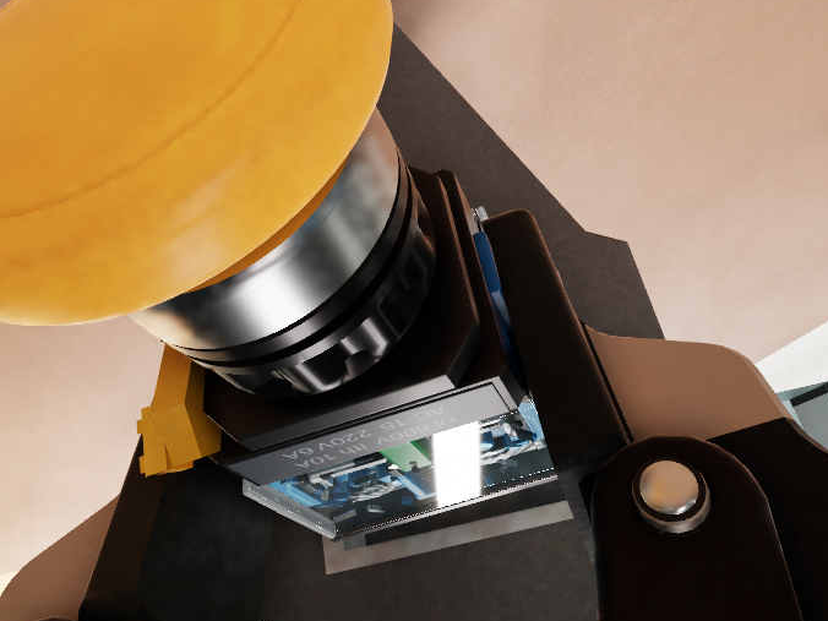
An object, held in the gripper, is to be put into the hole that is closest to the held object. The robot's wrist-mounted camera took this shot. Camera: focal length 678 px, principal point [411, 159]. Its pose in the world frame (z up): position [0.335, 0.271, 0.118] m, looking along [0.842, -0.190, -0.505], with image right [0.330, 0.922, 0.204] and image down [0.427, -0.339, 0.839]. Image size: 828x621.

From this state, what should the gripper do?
Swing the object's back end 13 degrees to the right and 10 degrees toward the bottom of the picture, pivoting on its leading end. Move the object 2 mm to the right. Then guide it straight in.
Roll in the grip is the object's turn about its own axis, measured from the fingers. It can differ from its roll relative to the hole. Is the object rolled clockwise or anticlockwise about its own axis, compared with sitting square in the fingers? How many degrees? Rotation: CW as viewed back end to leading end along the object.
Clockwise, 1 degree
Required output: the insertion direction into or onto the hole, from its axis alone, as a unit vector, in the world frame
[0.97, -0.24, 0.00]
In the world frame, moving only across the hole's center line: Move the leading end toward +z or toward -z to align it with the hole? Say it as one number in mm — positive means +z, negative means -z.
-1
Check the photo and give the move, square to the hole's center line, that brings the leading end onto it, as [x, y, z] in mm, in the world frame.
[0.6, 2.3, -1.1]
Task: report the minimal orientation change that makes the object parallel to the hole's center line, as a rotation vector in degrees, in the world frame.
[3, 12, -11]
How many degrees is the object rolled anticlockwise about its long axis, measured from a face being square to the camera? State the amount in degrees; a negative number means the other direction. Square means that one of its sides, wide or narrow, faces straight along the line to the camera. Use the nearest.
-29
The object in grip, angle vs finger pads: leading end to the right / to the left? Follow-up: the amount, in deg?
Right, 2 degrees
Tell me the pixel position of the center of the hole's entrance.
[452, 409]
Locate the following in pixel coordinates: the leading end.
[436, 411]
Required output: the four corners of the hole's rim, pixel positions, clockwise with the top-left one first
[317, 338], [545, 287], [608, 490], [344, 551]
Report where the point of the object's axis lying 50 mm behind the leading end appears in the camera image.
[284, 236]
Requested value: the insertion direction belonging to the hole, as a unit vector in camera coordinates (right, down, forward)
[0.10, 0.49, 0.86]
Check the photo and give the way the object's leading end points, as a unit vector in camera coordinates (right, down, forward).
[0.33, 0.61, 0.72]
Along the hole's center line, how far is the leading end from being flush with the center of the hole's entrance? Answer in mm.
Unclear from nearly end-on: roughly 0 to 10 mm. A side view would settle it.
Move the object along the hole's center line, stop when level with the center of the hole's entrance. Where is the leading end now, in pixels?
[439, 419]
